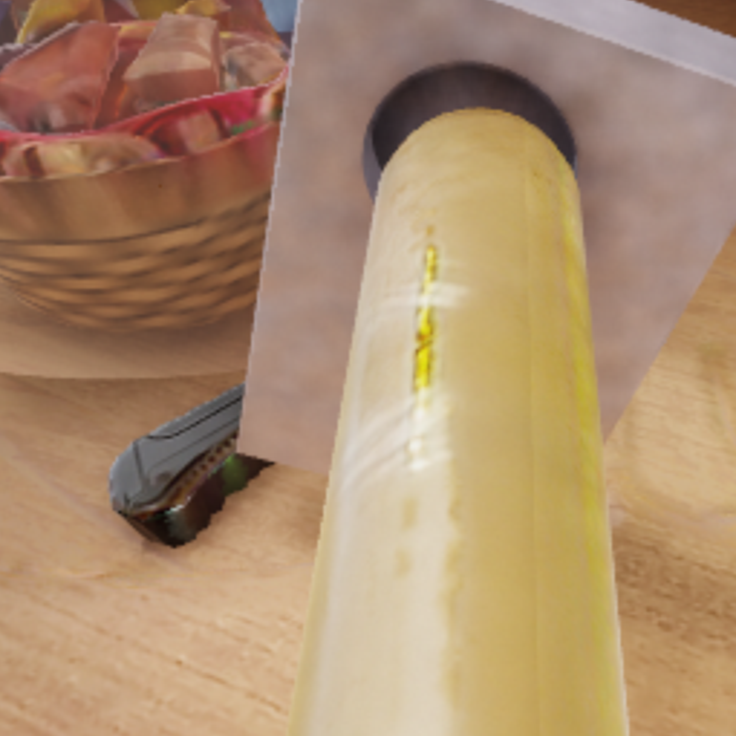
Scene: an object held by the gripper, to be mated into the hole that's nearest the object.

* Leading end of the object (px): [478, 201]
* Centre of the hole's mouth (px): [469, 171]
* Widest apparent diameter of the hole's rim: 217 px
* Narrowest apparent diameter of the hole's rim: 200 px
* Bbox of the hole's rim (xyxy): [362, 61, 577, 263]
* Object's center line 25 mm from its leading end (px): [475, 269]
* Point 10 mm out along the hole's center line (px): [465, 197]
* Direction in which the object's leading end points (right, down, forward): [0.03, -0.77, 0.64]
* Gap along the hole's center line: 6.5 mm
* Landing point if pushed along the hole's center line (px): [480, 185]
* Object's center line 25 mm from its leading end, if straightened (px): [469, 272]
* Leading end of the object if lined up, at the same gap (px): [466, 188]
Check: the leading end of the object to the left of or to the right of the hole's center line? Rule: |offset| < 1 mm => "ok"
Right
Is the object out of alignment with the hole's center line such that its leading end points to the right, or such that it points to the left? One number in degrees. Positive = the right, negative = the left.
-3
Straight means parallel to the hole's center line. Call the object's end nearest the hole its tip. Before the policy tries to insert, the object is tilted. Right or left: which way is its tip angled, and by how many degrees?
Left, 3 degrees
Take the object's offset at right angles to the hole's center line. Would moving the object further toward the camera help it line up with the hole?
Yes
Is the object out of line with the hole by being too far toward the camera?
No
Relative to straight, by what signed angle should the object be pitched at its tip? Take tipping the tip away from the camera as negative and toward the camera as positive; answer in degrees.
+2°
